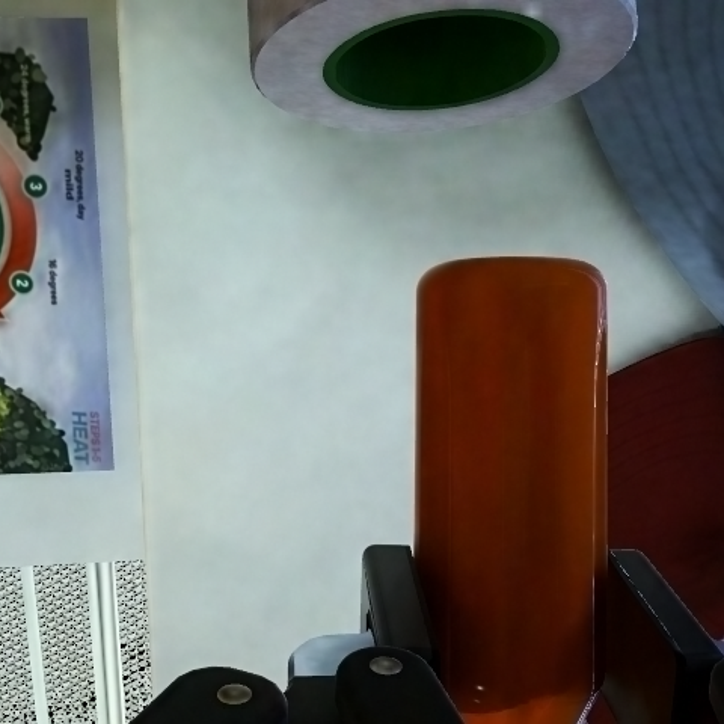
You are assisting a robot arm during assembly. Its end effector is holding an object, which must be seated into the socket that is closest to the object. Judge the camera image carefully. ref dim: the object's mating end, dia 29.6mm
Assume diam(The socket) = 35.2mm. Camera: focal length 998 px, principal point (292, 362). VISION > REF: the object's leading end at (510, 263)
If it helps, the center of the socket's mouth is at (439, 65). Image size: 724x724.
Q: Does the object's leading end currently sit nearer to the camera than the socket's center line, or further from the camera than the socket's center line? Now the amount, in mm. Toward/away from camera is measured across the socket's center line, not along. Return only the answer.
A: nearer, 3.7 mm

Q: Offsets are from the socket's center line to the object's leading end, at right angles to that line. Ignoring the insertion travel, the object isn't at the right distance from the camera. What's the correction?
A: Move it farther from the camera.
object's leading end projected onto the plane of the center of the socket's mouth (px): (492, 48)
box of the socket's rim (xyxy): [334, 15, 546, 106]
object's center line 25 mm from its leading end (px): (509, 421)
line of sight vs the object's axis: 84°
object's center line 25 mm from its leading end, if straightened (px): (522, 421)
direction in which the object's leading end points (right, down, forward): [0.01, -1.00, 0.00]
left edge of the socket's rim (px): (335, 79)
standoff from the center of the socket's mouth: 35.7 mm

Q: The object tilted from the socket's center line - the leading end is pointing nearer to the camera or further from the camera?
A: nearer

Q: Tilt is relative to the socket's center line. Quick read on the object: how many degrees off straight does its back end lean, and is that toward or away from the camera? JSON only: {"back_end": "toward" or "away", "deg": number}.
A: {"back_end": "away", "deg": 7}
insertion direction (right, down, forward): [-0.05, -0.99, 0.13]
